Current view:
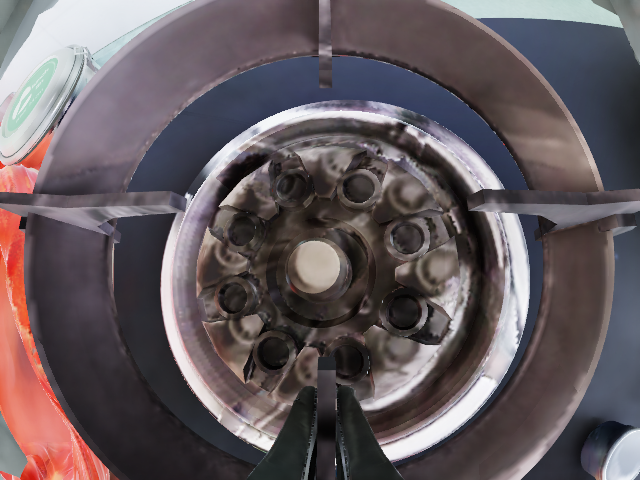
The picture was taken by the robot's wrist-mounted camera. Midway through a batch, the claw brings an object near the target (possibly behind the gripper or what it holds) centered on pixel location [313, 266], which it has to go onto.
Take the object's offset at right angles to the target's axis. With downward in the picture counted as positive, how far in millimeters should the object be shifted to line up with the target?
+9.0 mm

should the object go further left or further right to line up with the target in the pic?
further left

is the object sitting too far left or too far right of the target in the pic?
too far right

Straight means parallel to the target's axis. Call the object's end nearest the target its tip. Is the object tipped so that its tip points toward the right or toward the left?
Its tip points toward the left.
